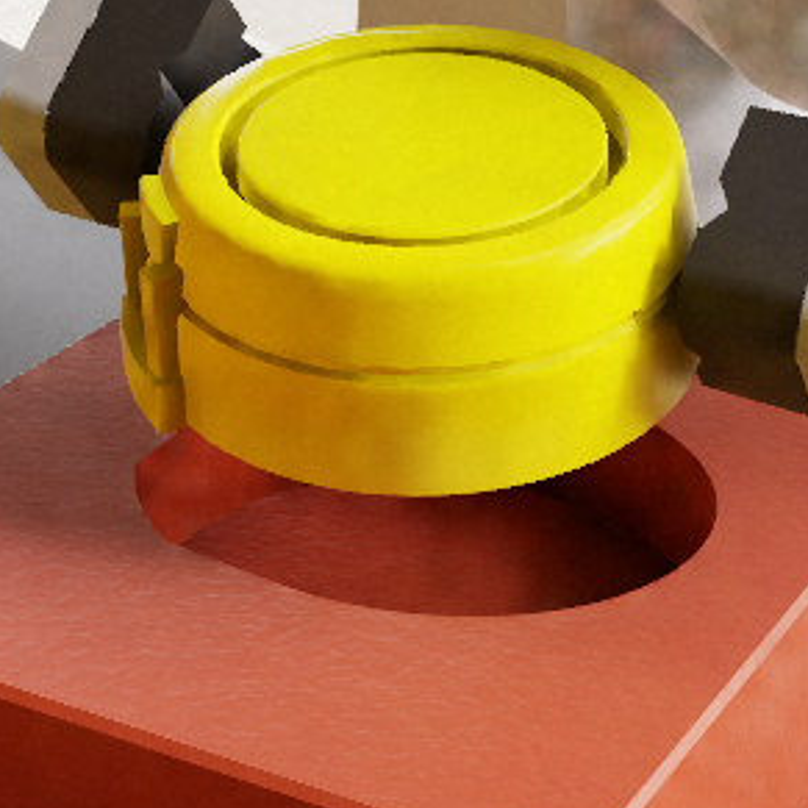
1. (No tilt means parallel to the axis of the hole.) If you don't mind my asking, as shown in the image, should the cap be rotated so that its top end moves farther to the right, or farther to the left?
Its top end should move 5° farther to the right.

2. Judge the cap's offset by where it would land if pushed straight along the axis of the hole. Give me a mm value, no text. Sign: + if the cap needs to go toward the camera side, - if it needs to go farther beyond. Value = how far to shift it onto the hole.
1.1

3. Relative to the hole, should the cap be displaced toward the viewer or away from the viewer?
Toward the viewer

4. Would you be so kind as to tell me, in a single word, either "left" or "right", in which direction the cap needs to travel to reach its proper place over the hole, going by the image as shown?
right

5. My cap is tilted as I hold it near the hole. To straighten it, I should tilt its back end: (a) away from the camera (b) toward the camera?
a

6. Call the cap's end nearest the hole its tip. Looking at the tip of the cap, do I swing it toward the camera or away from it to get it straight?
Toward

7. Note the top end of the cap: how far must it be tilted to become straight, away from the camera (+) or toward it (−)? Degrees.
10°
